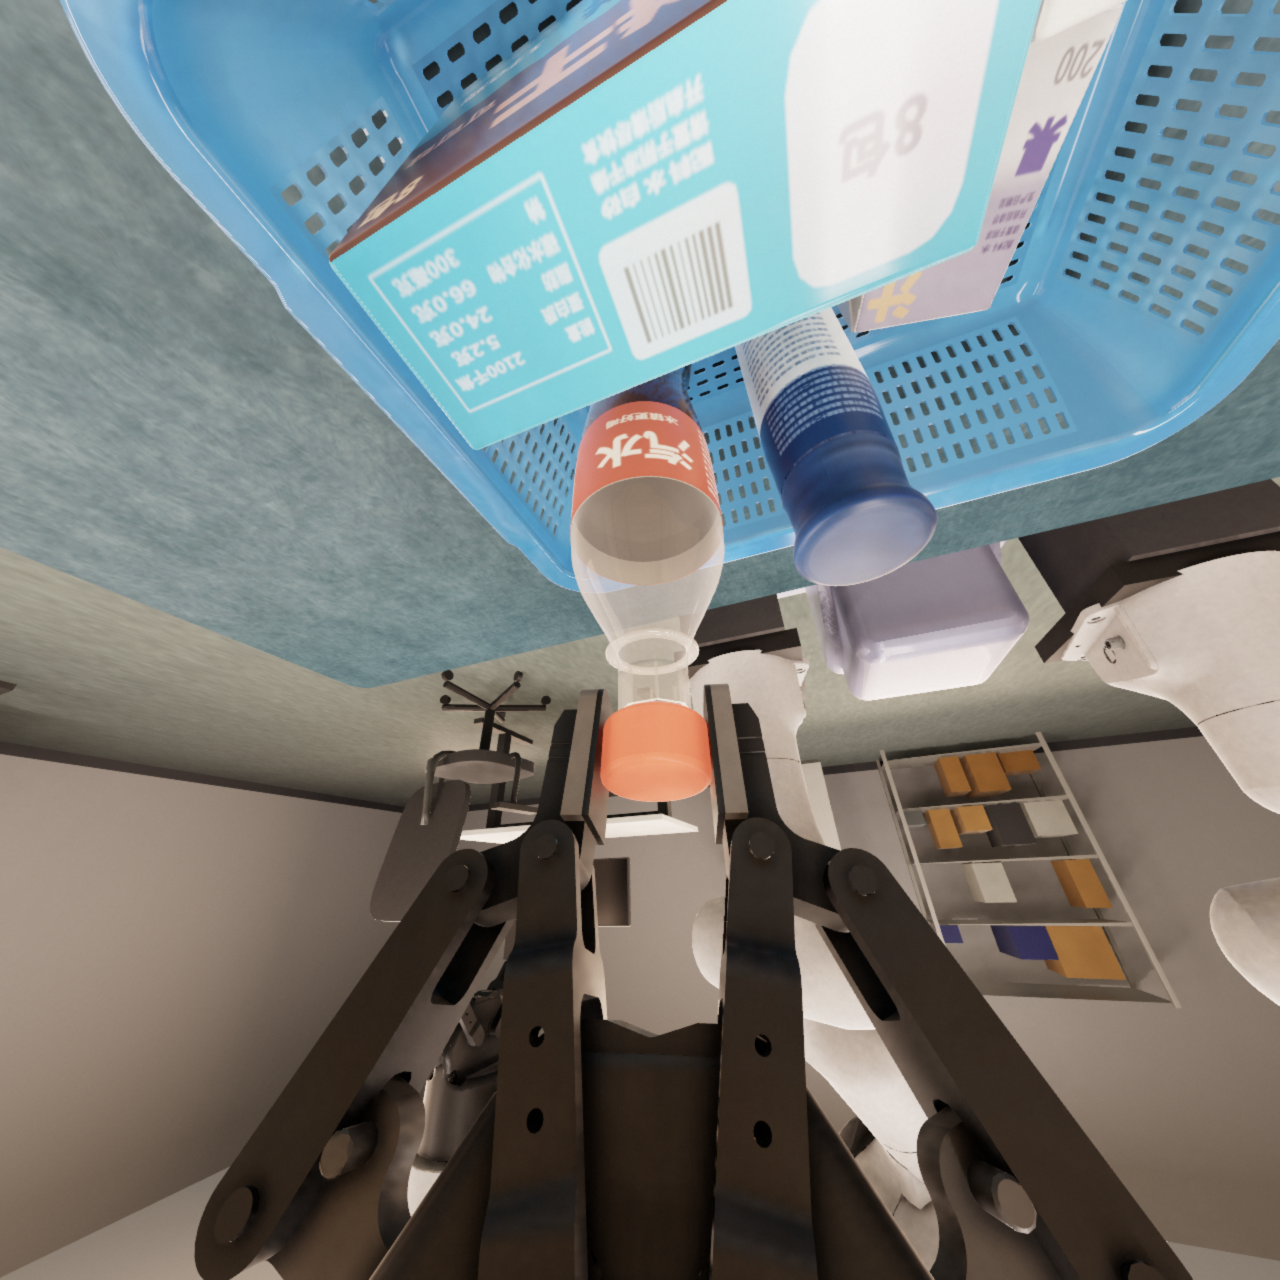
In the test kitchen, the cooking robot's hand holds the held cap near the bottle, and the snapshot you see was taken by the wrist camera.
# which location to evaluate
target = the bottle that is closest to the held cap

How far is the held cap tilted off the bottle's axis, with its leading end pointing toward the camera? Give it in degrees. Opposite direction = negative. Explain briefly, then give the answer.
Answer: Leading end at [655, 726]
10 mm back along its center line: [655, 759]
If it were straight, that would be at [656, 762]
The difference has a component of 1.7 px toward the camera
At about 0.91 px/mm, that's 1.7 / 0.91 = 1.9 mm
Its back end leans asin(1.9 / 10) = 11° that way, so its leading end points away from the camera
Answer: -11
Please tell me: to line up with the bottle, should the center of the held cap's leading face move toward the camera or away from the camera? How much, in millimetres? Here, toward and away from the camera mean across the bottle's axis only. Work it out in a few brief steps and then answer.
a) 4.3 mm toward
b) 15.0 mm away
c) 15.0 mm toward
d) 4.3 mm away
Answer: Leading end at [655, 726], bottle at [655, 712]
Gap along the axis ≈ 9.9 mm
Pushed straight on, it lands at [653, 694]
Its miss has a component of 17.5 px toward the camera
Scale that way ≈ 1.17 px/mm
Offset = 17.5 / 1.17 = 15.0 mm
Answer: b
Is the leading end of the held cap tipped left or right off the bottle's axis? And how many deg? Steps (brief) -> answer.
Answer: Leading end at [655, 726]
10 mm back along its center line: [655, 759]
If it were straight, that would be at [656, 762]
The difference has a component of 0.8 px left
At about 3.68 px/mm, that's 0.8 / 3.68 = 0.2 mm
Its back end leans asin(0.2 / 10) = 1° that way, so its leading end points right
Answer: Right, 1°
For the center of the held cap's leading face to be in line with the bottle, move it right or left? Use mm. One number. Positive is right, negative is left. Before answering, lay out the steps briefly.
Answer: Leading end at [655, 726], bottle at [655, 712]
Gap along the axis ≈ 9.9 mm
Pushed straight on, it lands at [653, 694]
Its miss has a component of 0.7 px left
Scale that way ≈ 3.21 px/mm
Offset = 0.7 / 3.21 = 0.2 mm
Answer: 0.2
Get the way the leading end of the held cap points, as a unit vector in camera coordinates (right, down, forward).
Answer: [0.00, -0.76, 0.65]
